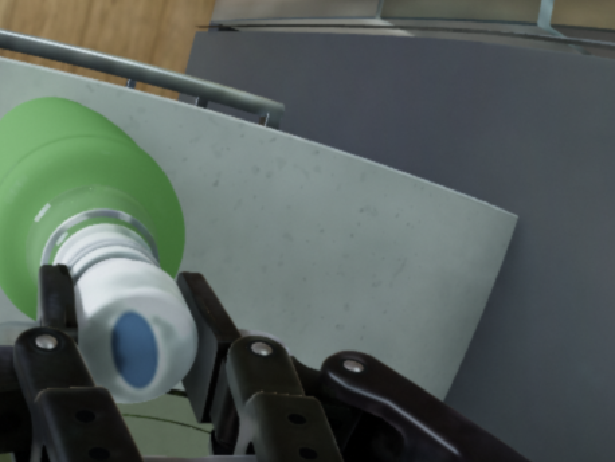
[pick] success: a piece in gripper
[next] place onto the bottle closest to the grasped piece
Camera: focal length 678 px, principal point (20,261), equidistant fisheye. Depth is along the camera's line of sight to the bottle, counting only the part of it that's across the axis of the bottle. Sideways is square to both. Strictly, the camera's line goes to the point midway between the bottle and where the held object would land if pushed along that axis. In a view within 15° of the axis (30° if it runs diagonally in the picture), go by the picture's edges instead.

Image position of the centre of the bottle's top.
(116,300)

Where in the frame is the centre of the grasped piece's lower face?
(124,316)

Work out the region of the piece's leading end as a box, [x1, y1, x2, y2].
[63, 259, 183, 368]

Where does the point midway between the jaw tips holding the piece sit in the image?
(118,304)

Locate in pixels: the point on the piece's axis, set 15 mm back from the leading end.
(133,346)

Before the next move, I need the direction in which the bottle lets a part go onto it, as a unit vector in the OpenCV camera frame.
[-0.05, -0.32, 0.95]

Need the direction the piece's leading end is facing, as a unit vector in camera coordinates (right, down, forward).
[-0.01, -0.39, 0.92]

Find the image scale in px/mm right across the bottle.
4.0

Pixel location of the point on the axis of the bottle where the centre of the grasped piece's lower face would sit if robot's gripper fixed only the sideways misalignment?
(118,306)

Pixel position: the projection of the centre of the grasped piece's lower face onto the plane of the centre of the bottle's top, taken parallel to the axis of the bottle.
(121,310)

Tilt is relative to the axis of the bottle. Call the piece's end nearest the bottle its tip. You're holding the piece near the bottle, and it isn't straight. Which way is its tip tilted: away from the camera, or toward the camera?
toward

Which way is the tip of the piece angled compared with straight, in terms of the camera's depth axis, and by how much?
Toward the camera, 2°

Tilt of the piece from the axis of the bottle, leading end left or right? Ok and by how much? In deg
right, 4°

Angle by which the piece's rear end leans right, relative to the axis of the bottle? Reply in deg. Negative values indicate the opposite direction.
-4

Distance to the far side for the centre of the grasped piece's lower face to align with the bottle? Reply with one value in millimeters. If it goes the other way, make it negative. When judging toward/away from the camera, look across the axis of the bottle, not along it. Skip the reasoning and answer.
-3

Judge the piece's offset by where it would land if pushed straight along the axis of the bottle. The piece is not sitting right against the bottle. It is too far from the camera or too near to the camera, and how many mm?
Too far from the camera, by 3 mm.
